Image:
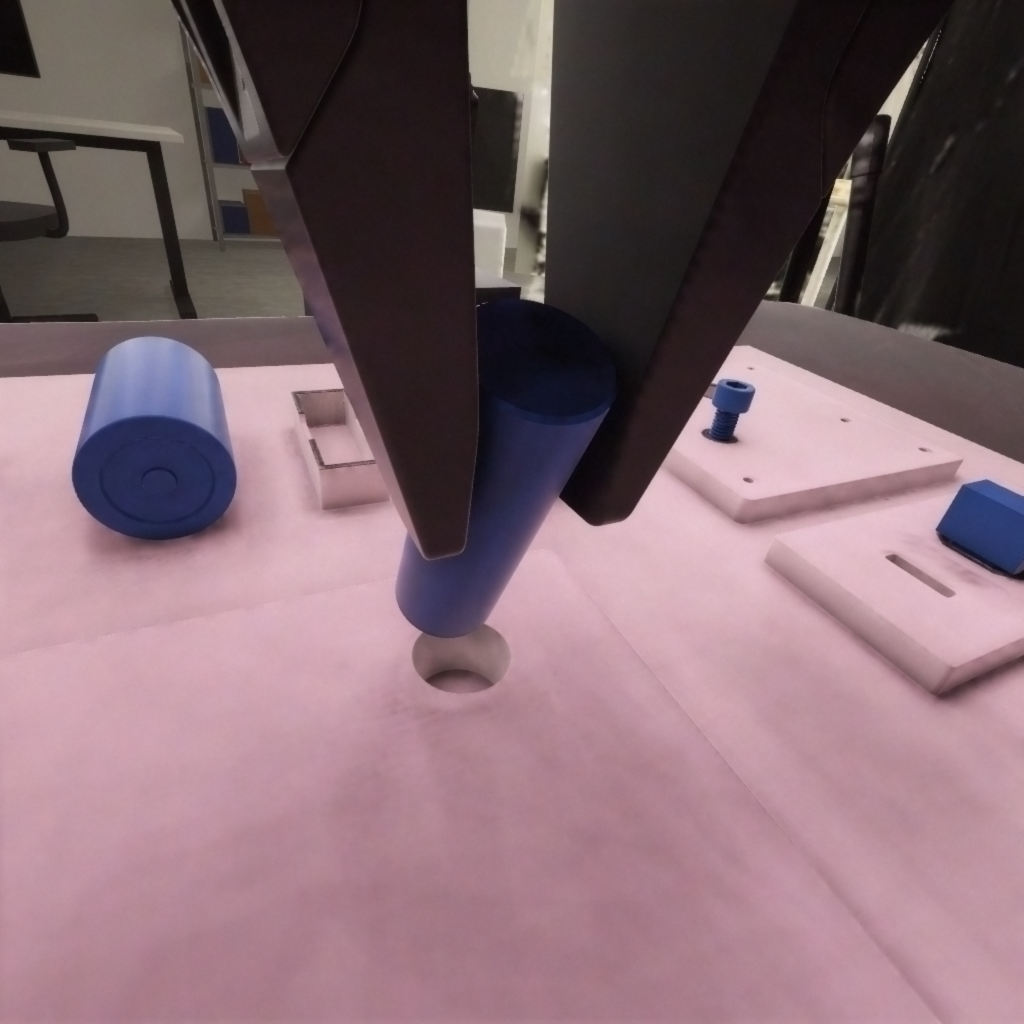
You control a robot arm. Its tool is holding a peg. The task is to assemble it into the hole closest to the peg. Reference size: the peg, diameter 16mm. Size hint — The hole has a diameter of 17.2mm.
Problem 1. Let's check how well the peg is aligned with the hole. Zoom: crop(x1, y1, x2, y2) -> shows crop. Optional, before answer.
crop(230, 190, 830, 790)
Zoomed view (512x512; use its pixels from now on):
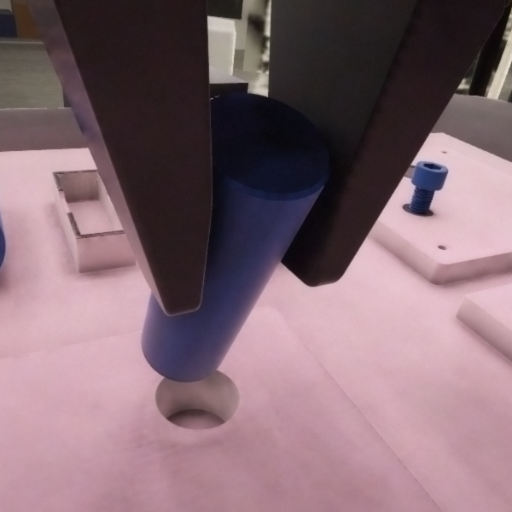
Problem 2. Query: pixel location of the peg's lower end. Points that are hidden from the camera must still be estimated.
[183, 342]
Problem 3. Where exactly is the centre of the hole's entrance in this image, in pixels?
[198, 395]
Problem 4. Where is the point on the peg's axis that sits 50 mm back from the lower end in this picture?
[263, 140]
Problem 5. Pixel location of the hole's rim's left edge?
[155, 393]
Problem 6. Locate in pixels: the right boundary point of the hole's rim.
[239, 397]
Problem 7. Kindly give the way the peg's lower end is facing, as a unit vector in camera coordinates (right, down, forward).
[-0.26, 0.54, 0.80]
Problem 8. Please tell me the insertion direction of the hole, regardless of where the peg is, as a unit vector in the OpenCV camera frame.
[-0.10, 0.84, 0.54]
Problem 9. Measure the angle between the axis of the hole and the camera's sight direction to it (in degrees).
43.4°
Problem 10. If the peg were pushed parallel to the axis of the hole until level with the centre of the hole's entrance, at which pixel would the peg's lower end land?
[180, 399]
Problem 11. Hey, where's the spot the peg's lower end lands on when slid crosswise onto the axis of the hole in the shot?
[202, 339]
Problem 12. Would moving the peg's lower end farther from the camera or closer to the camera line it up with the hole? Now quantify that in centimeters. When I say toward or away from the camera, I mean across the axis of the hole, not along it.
farther, 0.12 cm
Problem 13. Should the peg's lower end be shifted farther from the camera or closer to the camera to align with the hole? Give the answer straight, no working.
farther
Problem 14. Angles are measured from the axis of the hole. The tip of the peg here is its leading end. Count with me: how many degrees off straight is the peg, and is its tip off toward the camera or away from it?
23.3 degrees, away from the camera.
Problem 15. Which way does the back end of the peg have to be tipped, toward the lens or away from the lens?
Away from the lens
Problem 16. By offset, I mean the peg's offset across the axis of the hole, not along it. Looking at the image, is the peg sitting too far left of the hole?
Yes
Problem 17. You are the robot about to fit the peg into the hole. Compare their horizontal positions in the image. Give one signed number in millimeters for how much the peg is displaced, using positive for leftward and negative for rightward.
+3.4 mm
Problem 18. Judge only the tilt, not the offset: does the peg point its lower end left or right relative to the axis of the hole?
left
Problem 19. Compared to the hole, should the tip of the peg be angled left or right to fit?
Right.
